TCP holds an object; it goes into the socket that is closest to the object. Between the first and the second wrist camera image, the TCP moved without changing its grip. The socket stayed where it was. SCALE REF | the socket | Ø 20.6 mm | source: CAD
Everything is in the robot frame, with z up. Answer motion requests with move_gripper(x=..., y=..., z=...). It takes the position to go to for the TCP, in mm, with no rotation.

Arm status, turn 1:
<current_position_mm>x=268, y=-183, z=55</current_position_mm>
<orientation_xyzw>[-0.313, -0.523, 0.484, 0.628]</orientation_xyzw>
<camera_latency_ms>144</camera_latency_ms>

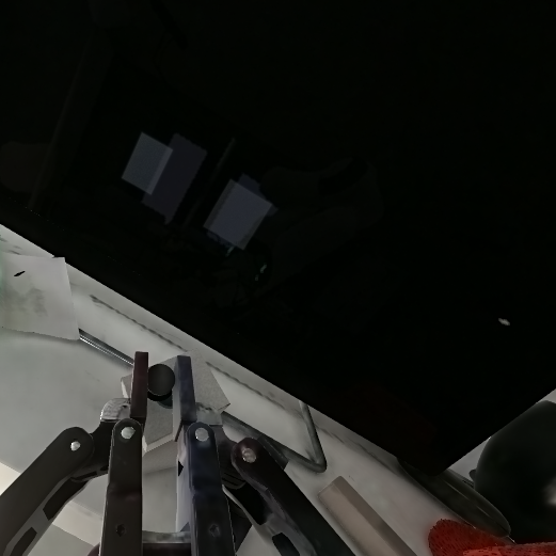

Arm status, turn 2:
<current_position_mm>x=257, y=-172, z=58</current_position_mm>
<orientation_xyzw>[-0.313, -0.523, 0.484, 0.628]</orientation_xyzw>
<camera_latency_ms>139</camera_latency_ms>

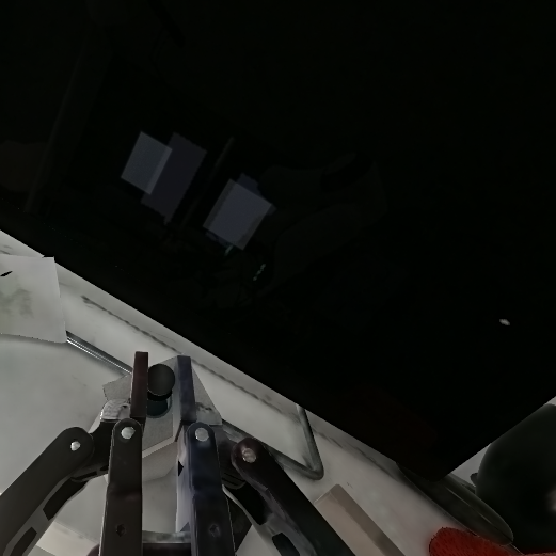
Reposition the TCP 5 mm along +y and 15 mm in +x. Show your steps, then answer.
Now at x=257, y=-172, z=58
Move by x=15, y=5, z=0
x: 257 + 15 = 272
y: -172 + 5 = -167
z: 58 + 0 = 58
Answer: move_gripper(x=272, y=-167, z=58)
